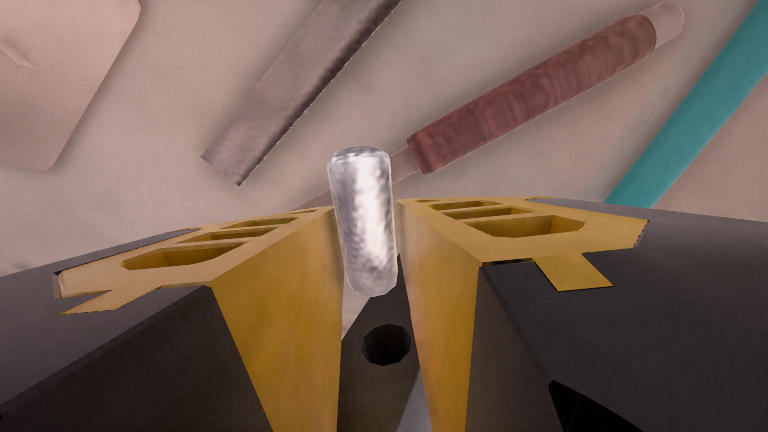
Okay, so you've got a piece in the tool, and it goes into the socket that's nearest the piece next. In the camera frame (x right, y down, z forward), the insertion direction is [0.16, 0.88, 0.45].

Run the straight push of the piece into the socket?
No. Swing the piece's back end 4.1° left and 4.4° away from the camera, pivoting on its leading end. Move the piece 5 mm towards the camera. Then guide it straight in.
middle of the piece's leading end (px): (373, 283)
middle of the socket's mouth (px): (386, 343)
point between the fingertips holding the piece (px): (367, 222)
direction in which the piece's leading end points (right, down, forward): [0.08, 0.86, 0.51]
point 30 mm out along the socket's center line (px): (367, 257)
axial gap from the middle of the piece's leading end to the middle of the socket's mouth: 18 mm
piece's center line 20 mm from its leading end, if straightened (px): (359, 219)
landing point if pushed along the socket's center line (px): (384, 329)
